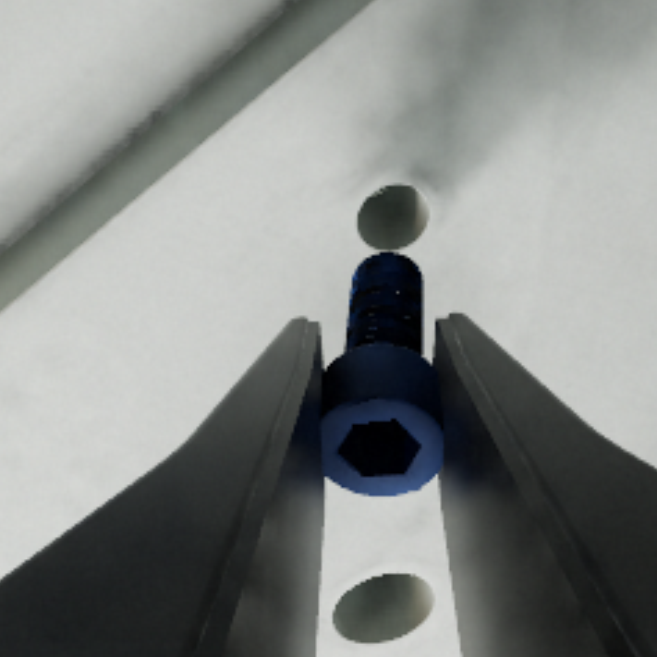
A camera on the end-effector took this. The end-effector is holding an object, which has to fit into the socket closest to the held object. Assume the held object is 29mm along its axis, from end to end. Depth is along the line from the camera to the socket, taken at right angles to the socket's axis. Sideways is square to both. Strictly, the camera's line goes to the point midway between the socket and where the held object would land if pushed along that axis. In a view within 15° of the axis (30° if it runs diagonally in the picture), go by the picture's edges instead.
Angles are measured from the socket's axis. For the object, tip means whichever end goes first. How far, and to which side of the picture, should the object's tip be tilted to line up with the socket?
14° to the left
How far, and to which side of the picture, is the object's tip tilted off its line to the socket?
14° to the right
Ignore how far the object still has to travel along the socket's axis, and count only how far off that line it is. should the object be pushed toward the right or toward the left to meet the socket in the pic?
toward the right
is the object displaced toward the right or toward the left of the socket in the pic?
toward the left
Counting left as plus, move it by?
-3.7 mm
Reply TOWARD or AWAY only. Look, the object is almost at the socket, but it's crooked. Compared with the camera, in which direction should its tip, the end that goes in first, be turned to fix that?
TOWARD
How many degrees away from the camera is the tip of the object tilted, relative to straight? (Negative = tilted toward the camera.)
6°
